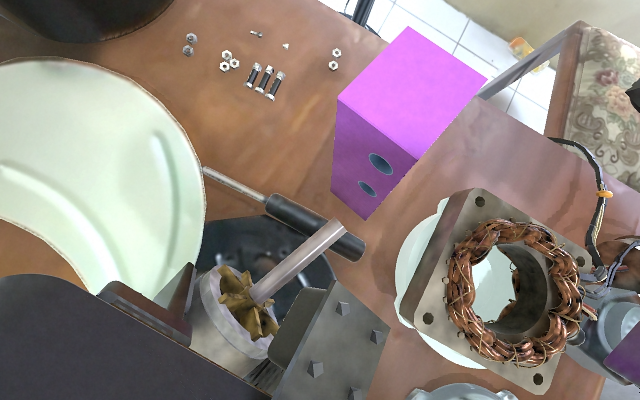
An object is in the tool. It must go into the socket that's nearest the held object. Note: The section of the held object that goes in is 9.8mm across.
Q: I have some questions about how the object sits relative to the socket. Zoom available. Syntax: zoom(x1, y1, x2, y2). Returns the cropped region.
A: zoom(260, 150, 400, 290)
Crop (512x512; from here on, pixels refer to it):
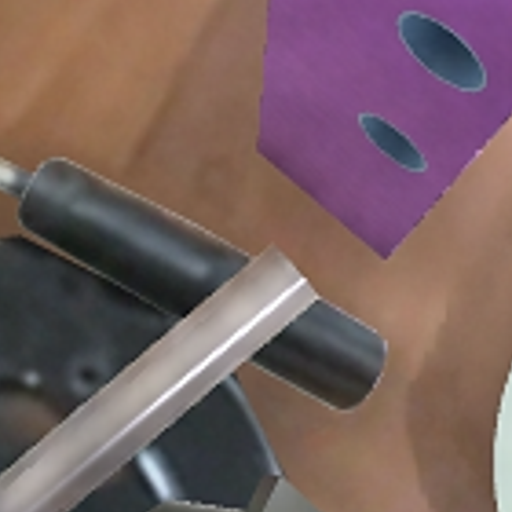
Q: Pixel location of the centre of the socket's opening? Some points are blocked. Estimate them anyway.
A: (392, 142)
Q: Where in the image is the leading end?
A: (296, 269)
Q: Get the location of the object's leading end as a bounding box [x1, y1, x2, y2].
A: [273, 242, 319, 297]
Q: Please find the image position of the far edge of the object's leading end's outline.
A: (296, 270)
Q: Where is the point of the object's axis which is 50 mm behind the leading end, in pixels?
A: (23, 502)
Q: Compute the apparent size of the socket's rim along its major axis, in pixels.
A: 80 px
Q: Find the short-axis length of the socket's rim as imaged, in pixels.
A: 25 px
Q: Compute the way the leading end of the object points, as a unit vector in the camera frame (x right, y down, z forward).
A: [0.76, -0.65, 0.01]
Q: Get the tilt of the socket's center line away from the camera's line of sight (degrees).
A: 72°
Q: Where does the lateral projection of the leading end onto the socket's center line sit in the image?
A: (283, 265)
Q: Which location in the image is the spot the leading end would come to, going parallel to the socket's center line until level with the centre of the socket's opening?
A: (408, 142)
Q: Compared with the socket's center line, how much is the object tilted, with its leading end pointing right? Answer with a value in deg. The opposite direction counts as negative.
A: 8
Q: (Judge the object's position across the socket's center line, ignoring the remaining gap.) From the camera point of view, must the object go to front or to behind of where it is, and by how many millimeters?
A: To behind, 5.0 mm
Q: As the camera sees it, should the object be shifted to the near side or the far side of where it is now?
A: the far side
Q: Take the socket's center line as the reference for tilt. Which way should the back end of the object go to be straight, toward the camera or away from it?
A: Toward the camera, by 8°.
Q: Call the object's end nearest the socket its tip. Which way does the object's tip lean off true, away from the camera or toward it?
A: Toward
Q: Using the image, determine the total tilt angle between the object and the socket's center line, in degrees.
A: 12°
